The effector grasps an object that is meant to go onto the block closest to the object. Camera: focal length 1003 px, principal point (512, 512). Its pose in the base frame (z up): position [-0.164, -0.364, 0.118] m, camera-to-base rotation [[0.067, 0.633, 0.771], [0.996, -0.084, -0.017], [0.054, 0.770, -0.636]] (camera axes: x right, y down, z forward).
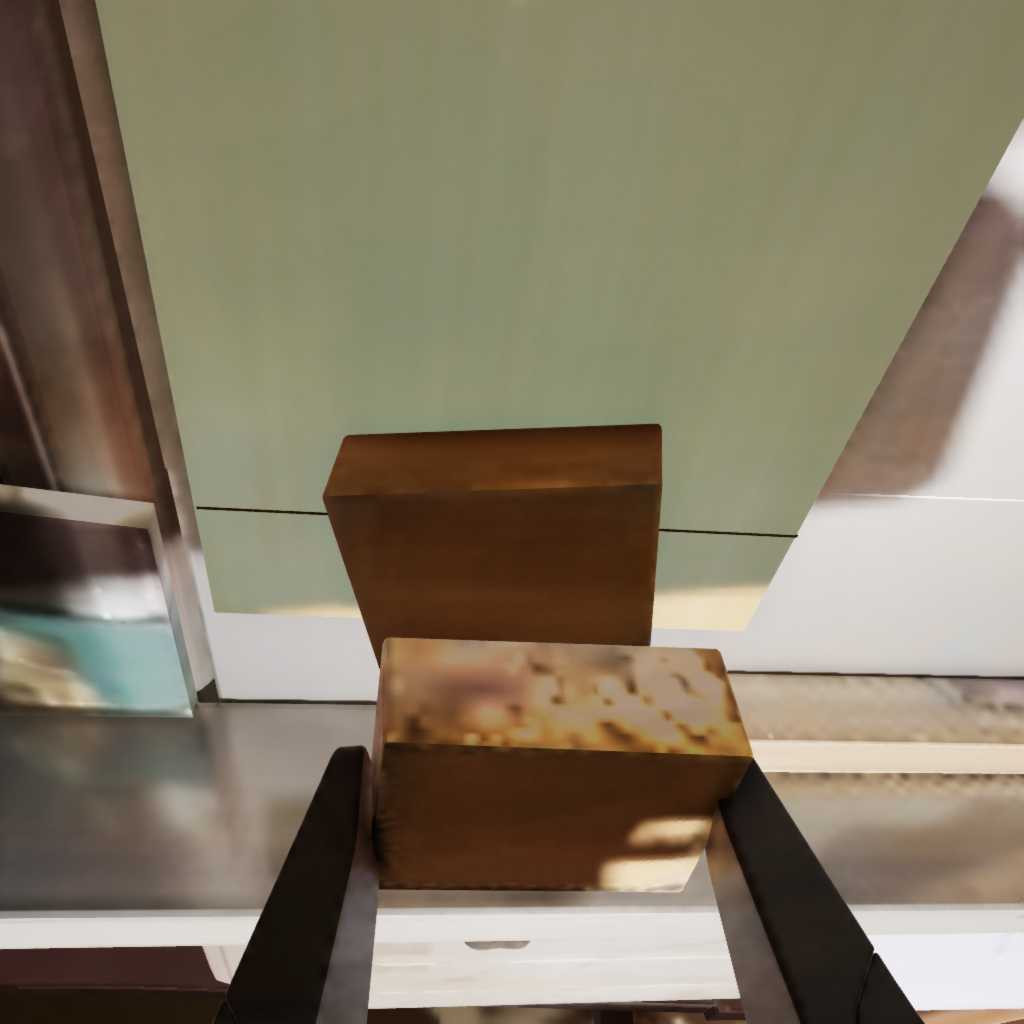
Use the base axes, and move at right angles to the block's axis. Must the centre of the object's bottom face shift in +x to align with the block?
no
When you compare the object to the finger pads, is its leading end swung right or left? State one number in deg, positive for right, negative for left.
2
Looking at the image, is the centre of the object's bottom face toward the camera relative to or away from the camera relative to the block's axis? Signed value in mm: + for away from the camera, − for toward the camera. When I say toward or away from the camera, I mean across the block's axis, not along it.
5.7
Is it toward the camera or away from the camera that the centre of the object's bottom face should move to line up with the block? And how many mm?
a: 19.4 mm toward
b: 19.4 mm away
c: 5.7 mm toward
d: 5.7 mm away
c
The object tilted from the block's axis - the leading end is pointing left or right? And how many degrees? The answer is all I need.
right, 2°
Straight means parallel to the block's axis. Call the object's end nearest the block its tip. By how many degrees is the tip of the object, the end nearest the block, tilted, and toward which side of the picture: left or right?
2° to the right
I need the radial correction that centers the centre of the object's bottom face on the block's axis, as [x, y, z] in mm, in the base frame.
[-5.8, -2.8, 0.0]
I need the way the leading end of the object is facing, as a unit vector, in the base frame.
[0.01, 0.03, -1.00]
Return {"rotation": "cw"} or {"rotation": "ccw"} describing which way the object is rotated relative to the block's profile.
{"rotation": "cw"}
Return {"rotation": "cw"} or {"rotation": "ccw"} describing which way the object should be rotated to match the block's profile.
{"rotation": "ccw"}
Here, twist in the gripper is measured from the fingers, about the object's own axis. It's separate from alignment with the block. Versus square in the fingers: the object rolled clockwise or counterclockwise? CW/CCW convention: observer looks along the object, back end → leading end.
clockwise
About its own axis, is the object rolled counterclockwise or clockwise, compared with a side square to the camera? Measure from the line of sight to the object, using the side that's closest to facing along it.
clockwise
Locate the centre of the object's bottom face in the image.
(534, 723)
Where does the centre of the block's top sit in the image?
(505, 584)
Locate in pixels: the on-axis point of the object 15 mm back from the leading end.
(539, 825)
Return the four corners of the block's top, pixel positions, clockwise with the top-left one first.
(318, 498), (666, 469), (652, 654), (378, 676)
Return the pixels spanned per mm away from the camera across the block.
3.8
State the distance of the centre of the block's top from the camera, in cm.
15.2 cm
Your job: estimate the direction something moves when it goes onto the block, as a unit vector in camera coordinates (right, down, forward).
[-0.05, -0.77, 0.64]
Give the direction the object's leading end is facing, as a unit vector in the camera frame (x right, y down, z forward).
[-0.03, -0.77, 0.64]
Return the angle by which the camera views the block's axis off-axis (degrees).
55°
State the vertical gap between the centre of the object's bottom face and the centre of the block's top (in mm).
20.4 mm
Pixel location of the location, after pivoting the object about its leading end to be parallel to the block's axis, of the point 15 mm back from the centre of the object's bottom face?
(542, 825)
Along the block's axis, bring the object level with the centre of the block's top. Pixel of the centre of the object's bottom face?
(525, 604)
